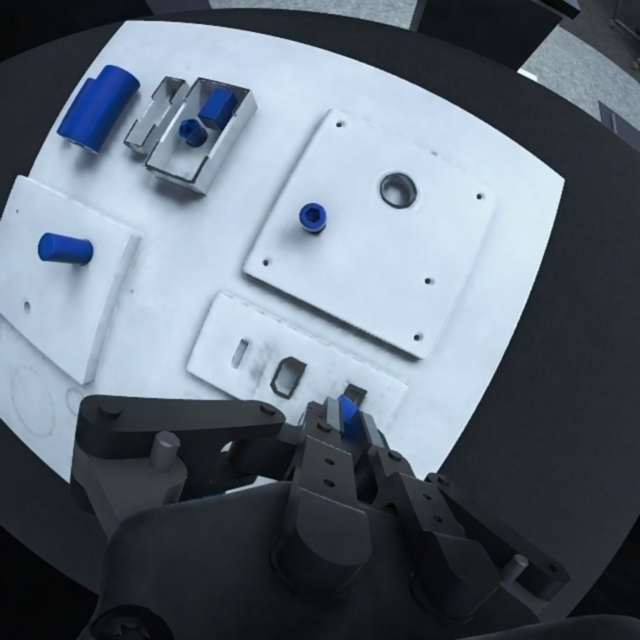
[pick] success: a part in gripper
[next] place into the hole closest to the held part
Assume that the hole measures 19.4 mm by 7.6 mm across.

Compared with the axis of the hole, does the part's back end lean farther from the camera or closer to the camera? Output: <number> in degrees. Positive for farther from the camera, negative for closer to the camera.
-1
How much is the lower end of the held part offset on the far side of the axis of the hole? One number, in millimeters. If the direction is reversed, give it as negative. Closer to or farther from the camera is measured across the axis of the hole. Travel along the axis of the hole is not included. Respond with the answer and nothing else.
-1.3
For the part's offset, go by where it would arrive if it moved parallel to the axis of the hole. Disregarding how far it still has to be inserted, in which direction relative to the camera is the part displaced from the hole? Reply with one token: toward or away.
toward
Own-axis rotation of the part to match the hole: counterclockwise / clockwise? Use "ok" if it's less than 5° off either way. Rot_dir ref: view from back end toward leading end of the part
counterclockwise
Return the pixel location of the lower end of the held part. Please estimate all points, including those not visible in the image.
[335, 410]
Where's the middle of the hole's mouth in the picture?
[348, 406]
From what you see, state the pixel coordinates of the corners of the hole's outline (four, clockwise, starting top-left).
[350, 388], [362, 394], [346, 423], [334, 418]
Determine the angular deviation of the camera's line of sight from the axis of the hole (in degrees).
20
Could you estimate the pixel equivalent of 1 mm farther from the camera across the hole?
1.7
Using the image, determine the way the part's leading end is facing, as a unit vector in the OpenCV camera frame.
[0.02, -0.05, 1.00]
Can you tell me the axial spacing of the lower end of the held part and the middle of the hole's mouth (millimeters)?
7.7
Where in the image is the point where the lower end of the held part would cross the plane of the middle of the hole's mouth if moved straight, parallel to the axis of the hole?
[335, 405]
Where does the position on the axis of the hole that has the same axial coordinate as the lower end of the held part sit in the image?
[349, 411]
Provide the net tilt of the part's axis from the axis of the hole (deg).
1
